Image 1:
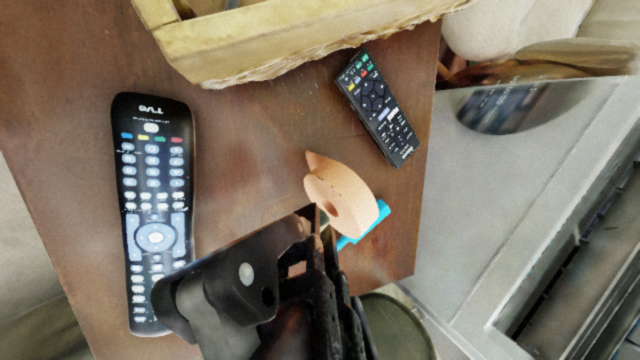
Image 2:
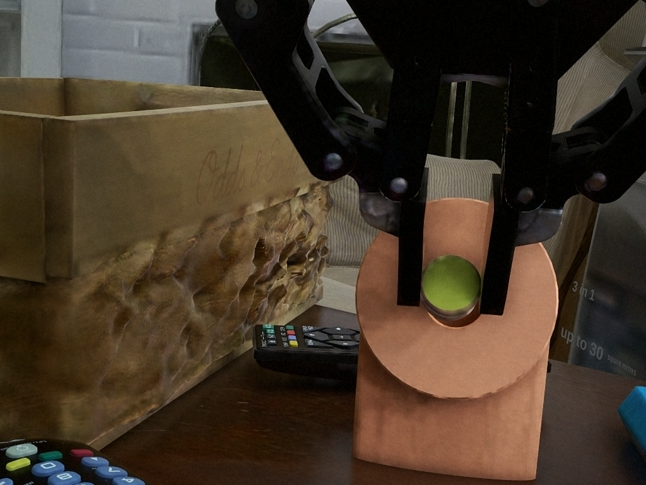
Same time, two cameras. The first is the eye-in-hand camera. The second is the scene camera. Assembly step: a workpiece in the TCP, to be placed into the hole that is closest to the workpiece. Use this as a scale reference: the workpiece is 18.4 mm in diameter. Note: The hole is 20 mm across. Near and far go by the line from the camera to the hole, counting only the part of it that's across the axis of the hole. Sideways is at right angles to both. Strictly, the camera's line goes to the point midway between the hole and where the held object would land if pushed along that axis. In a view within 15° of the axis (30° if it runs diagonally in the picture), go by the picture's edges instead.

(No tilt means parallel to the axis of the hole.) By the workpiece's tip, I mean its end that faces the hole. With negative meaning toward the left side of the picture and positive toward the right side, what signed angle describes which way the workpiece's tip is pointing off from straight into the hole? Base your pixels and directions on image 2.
-4°
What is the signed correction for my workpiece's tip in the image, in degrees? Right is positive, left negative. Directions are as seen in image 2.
4°
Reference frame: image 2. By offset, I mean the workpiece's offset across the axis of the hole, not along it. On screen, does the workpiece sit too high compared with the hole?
Yes
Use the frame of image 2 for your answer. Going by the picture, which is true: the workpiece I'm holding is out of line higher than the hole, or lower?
higher
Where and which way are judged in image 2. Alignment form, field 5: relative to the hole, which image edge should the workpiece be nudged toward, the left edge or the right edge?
Right edge
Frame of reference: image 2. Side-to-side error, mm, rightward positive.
-1.6 mm
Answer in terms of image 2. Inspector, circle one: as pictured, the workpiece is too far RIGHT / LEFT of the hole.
Left
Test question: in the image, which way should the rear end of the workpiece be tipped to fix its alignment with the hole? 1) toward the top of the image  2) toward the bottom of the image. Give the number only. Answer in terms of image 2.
2
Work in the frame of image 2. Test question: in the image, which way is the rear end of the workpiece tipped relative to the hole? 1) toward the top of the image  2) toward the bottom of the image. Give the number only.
1
